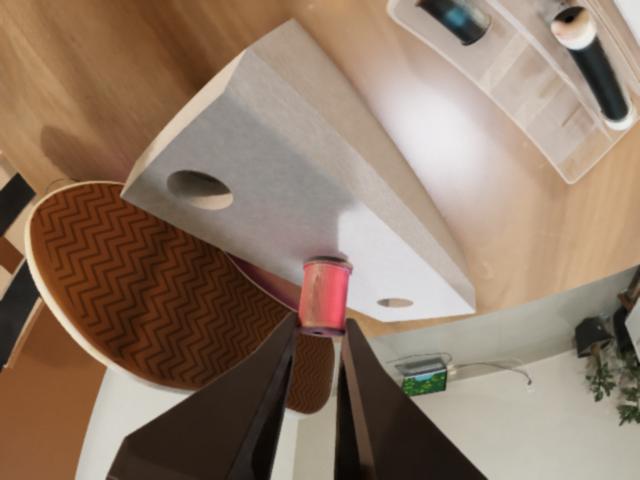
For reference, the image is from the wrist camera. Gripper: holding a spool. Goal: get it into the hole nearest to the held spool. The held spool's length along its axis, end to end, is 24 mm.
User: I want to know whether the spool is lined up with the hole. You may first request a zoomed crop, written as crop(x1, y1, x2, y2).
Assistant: crop(270, 210, 410, 350)
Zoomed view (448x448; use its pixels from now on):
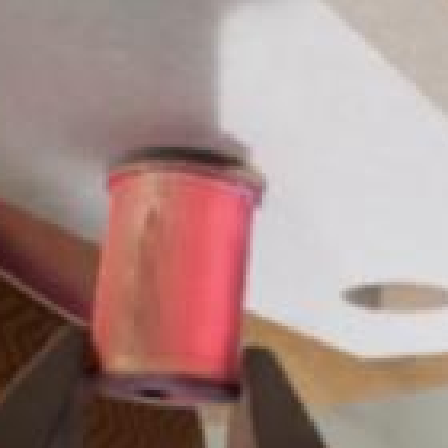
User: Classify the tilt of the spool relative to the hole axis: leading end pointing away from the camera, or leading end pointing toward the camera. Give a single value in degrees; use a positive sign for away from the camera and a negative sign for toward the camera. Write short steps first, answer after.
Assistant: If it were straight, the spool would be seen about 69° from end-on
It's seen about 70° from end-on
Its tail end leans 70 - 69 = 1° away from the camera, so its leading end points toward the camera
Answer: -1
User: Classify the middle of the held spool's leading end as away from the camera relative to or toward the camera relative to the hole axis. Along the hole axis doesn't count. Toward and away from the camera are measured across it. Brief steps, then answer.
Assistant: Leading end at (185, 186), hole at (185, 179)
Gap along the axis ≈ 3.9 mm
Pushed straight in, it lands at (188, 155)
Its miss has a component of 23.5 px toward the camera
Scale that way ≈ 3.12 px/mm
Offset = 23.5 / 3.12 = 7.5 mm
Answer: Toward
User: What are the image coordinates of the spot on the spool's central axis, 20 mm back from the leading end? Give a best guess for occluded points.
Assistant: (164, 359)
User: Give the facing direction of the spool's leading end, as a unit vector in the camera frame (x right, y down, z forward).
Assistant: [0.12, -0.90, 0.42]
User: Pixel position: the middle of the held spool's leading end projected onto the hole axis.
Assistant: (182, 208)
